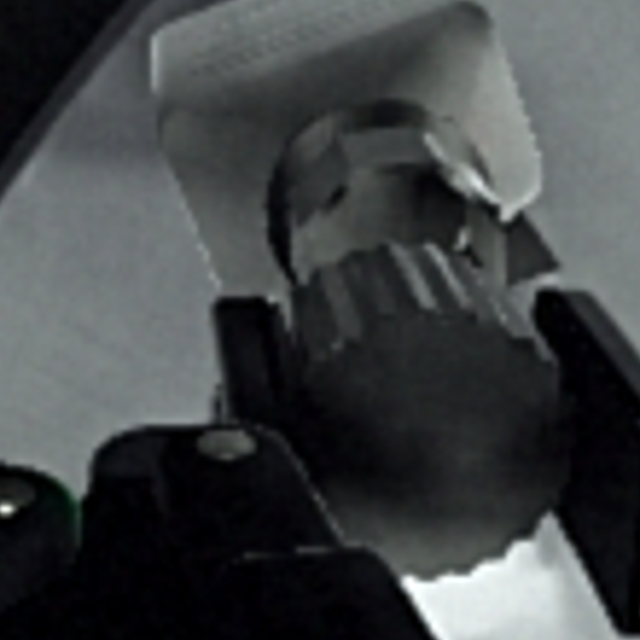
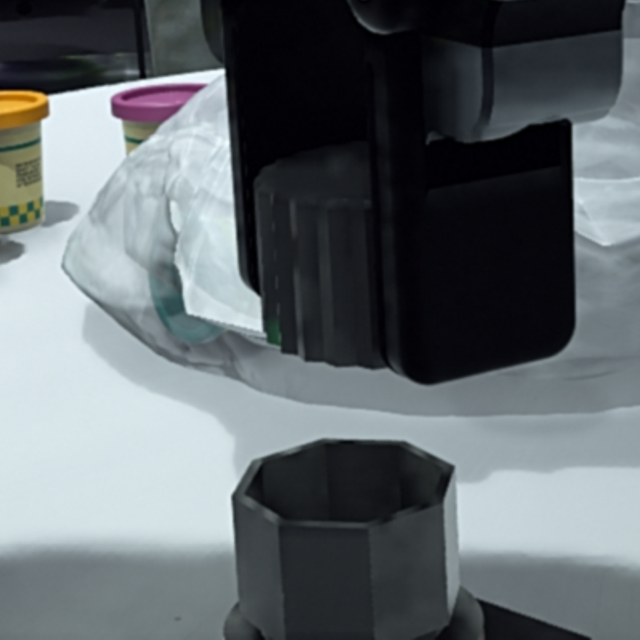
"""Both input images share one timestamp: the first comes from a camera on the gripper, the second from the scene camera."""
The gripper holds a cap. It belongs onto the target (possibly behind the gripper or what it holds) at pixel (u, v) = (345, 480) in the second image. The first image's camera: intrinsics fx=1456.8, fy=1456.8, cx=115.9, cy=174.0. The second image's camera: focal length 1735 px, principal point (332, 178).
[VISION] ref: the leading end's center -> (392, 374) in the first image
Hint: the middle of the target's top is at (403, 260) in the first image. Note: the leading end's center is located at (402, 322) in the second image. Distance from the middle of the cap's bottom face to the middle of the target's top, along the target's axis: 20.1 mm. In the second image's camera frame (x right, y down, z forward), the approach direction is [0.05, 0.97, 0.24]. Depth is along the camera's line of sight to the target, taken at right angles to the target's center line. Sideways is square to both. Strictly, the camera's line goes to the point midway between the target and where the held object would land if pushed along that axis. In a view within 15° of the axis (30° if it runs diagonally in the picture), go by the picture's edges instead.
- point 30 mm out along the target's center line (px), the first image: (453, 360)
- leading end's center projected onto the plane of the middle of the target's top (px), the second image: (410, 480)
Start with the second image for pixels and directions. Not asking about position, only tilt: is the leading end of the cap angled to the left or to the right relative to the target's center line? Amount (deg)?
right, 1°
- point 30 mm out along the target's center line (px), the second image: (332, 242)
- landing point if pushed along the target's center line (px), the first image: (365, 306)
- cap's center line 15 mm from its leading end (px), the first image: (418, 435)
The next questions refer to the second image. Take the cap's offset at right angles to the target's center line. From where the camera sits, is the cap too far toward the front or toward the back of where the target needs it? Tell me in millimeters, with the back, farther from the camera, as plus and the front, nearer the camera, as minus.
-1.1 mm
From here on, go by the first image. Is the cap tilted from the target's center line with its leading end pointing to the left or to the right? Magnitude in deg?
left, 1°
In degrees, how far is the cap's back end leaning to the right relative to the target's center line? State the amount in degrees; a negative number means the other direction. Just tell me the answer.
1
